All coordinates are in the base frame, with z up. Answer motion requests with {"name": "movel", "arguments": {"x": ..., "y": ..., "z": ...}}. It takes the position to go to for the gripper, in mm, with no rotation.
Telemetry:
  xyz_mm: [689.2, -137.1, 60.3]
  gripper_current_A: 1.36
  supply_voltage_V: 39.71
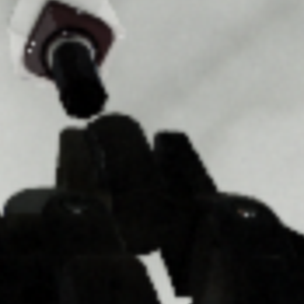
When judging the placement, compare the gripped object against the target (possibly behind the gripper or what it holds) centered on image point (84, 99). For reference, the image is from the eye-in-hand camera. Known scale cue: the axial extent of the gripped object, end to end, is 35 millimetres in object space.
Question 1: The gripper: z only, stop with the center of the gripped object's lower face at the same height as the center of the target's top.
{"name": "movel", "arguments": {"x": 689.2, "y": -137.1, "z": 39.4}}
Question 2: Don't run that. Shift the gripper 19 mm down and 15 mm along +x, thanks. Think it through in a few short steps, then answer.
Now at [689.2, -137.1, 60.3]
Move by [15.0, 0.0, -19.0]
x: 689.2 + 15.0 = 704.2
y: -137.1 + 0.0 = -137.1
z: 60.3 - 19.0 = 41.3
Answer: {"name": "movel", "arguments": {"x": 704.2, "y": -137.1, "z": 41.3}}
